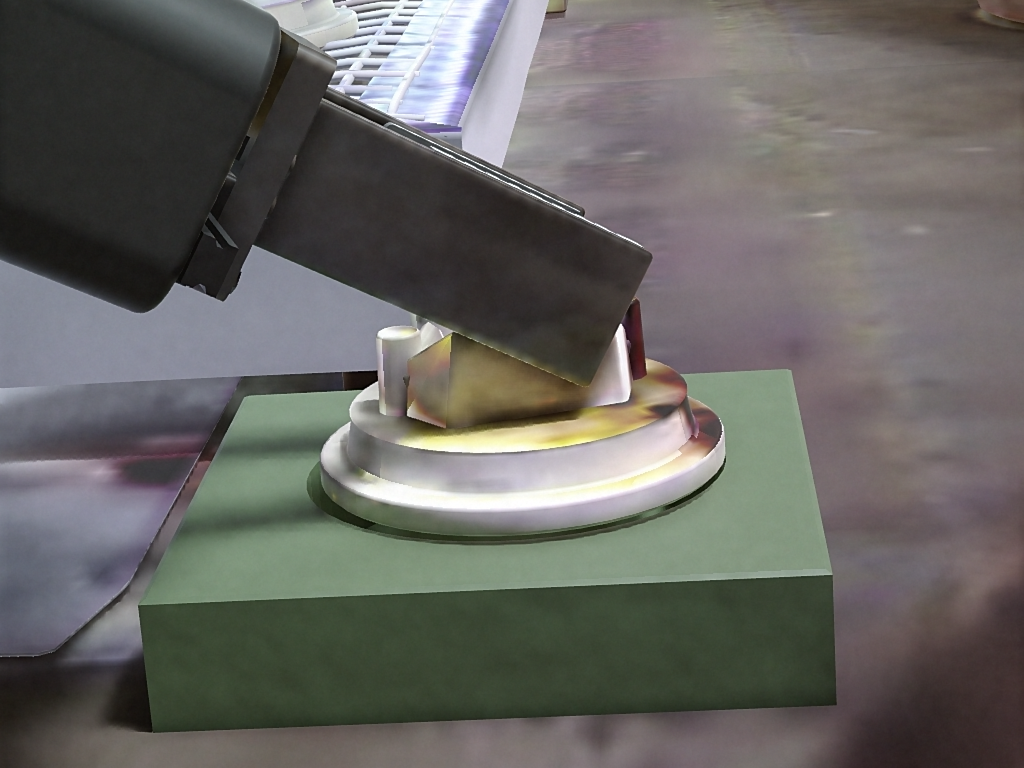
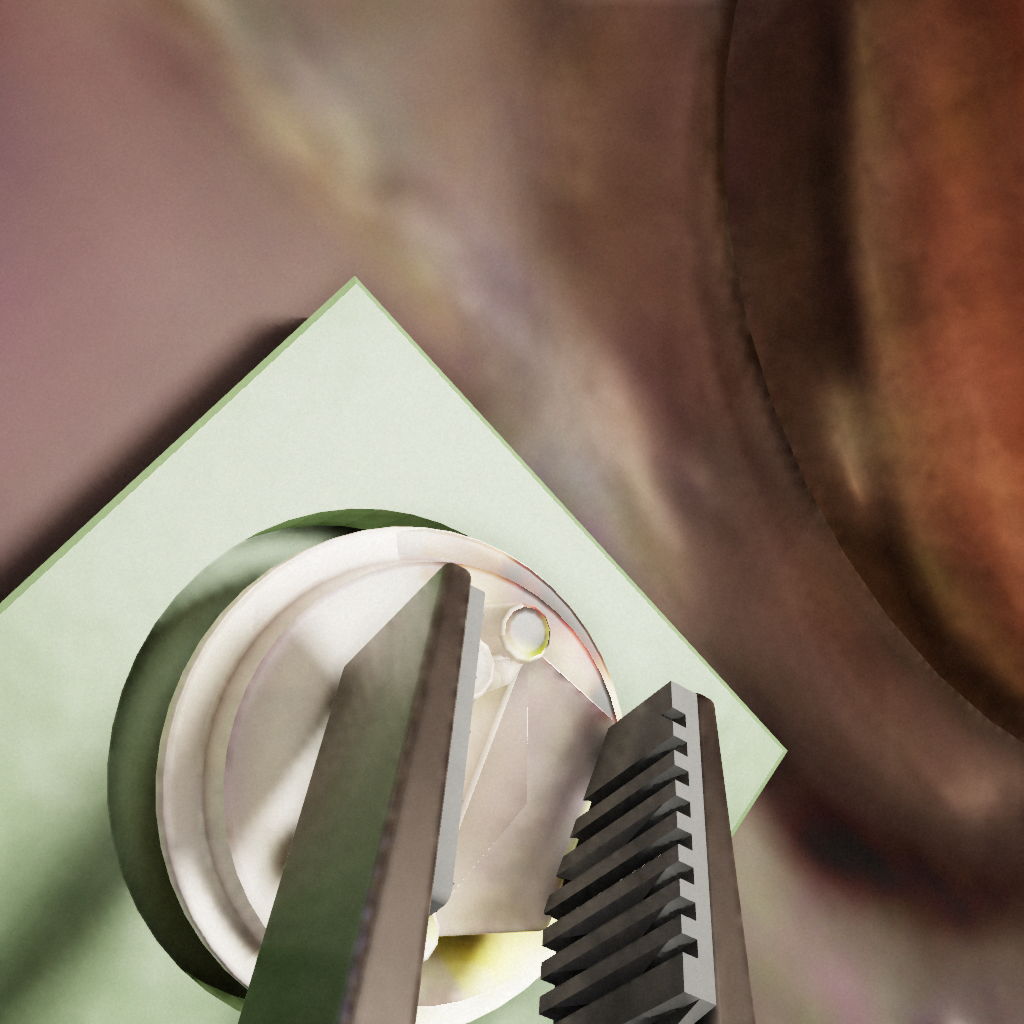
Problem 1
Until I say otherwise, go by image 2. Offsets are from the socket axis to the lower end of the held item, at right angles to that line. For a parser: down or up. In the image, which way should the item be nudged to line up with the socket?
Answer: up
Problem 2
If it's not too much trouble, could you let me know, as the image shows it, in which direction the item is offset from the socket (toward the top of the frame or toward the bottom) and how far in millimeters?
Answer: Toward the bottom of the frame, 0.9 mm
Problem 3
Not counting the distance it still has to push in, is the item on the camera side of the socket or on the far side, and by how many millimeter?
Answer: On the far side, 4.0 mm.
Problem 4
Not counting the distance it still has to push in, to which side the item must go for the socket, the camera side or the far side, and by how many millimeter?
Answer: To the camera side, 4.0 mm.
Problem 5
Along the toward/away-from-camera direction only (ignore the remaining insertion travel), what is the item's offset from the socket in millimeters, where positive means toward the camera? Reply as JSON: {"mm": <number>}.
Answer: {"mm": -4.0}
